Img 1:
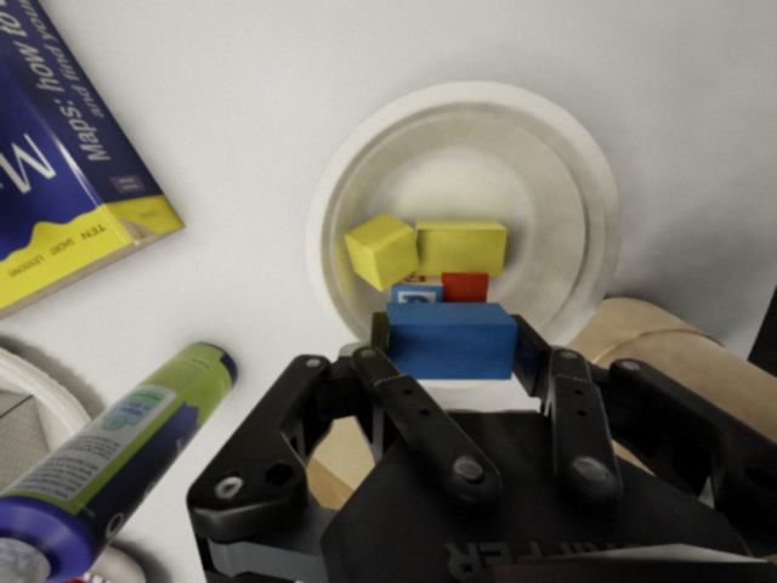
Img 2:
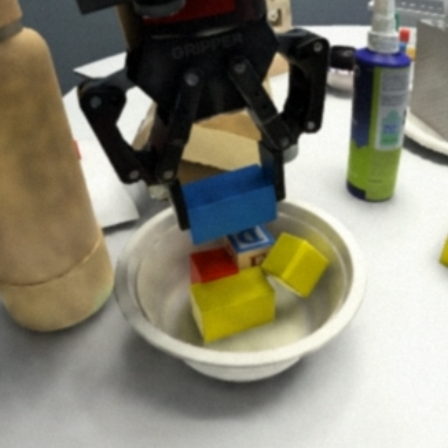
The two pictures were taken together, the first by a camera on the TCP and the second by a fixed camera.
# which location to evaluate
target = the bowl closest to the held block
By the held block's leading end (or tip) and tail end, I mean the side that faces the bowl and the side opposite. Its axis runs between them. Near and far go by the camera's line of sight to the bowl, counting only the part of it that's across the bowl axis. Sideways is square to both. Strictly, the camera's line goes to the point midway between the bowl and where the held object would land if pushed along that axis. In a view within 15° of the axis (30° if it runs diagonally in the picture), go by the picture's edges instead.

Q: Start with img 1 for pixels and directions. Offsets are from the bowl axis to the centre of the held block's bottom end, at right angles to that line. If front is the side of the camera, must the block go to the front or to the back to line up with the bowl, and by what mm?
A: To the front, 32 mm.
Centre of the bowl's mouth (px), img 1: x=458, y=259
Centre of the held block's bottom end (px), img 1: x=441, y=327
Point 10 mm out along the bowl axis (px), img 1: x=461, y=264
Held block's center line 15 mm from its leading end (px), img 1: x=445, y=339
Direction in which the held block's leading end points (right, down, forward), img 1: [0.00, -0.32, 0.95]
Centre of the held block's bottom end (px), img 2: x=228, y=220
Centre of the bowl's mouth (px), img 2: x=239, y=259
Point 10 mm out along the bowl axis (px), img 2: x=239, y=247
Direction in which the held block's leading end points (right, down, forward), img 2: [0.23, 0.70, 0.68]
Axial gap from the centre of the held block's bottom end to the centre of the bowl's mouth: 0.003 m
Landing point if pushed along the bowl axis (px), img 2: x=229, y=224
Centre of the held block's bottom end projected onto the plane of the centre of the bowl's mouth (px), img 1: x=440, y=324
